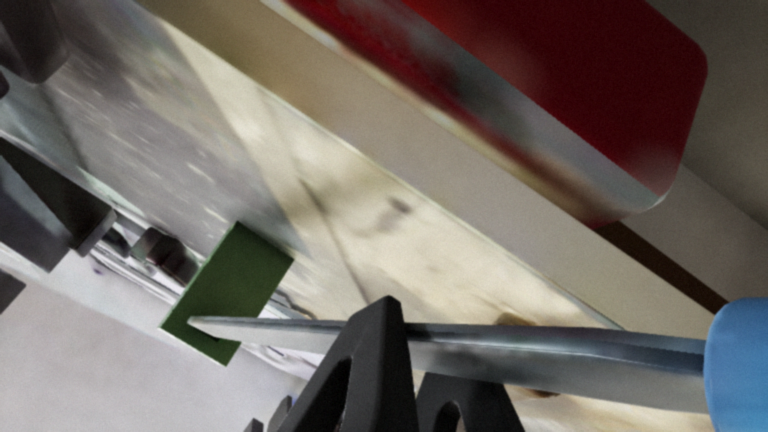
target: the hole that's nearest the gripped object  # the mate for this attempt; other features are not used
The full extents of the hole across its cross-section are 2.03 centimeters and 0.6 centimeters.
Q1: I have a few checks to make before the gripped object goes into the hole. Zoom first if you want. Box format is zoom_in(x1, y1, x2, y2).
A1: zoom_in(150, 270, 250, 370)
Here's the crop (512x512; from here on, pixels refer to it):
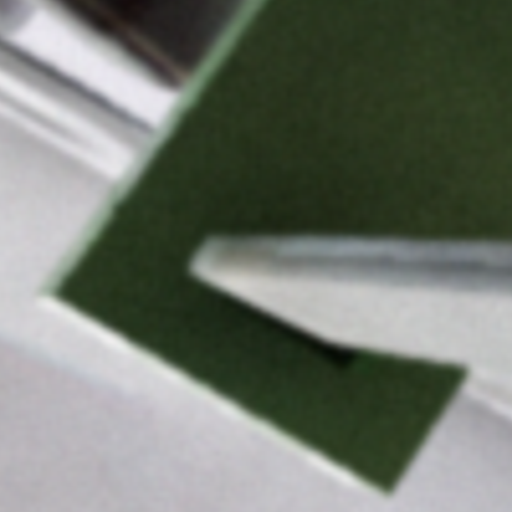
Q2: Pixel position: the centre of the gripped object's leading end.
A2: (273, 290)
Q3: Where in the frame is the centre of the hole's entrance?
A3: (303, 309)
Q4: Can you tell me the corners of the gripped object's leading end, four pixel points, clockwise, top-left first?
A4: (208, 232), (359, 309), (338, 347), (185, 270)
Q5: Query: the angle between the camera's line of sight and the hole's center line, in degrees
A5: 8°
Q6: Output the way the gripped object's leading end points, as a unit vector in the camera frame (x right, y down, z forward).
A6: [-0.53, 0.15, 0.83]
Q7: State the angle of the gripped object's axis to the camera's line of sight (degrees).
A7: 13°
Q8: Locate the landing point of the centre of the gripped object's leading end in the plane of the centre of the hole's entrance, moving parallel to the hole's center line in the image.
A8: (265, 290)
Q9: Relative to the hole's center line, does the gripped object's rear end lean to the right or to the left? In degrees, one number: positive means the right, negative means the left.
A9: 6
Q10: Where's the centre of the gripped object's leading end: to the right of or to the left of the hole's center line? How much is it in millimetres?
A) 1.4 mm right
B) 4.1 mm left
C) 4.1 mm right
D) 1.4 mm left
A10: B
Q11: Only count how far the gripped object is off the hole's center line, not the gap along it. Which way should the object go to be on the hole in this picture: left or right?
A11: right
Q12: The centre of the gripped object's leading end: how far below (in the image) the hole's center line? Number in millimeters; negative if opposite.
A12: -2.0
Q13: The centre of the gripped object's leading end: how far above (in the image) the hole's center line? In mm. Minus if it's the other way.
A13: 2.0
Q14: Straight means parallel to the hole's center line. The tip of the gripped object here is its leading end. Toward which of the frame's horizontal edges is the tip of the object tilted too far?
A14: Toward the top edge
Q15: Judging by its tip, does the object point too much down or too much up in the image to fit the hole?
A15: up
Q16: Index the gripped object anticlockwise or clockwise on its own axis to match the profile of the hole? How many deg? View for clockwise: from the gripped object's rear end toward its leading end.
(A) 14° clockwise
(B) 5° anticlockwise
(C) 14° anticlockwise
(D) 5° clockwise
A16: D
